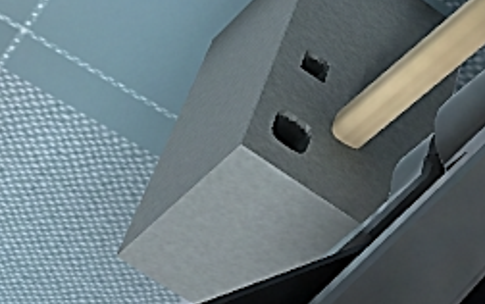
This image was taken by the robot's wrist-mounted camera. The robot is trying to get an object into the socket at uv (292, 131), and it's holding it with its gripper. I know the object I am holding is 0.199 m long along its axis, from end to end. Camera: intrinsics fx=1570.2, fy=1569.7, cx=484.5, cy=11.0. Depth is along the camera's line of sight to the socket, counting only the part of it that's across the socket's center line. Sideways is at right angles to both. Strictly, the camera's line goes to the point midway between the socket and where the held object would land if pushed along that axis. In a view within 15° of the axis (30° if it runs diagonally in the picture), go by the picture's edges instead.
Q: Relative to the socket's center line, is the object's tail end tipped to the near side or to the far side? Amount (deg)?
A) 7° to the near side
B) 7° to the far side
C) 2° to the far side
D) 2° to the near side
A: A

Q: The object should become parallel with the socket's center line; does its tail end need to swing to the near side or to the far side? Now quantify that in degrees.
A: 7° to the far side

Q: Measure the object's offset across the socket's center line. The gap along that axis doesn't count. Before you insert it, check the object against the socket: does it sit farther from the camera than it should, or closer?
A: Farther

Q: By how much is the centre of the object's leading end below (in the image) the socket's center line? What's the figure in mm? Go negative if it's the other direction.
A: 6

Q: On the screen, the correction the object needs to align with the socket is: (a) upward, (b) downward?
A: (a) upward
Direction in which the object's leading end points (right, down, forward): [-0.57, 0.48, 0.66]
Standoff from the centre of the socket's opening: 1 mm
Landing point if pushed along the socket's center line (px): [342, 135]
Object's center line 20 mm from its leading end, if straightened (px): [425, 64]
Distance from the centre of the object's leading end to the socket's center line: 10 mm
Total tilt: 7°
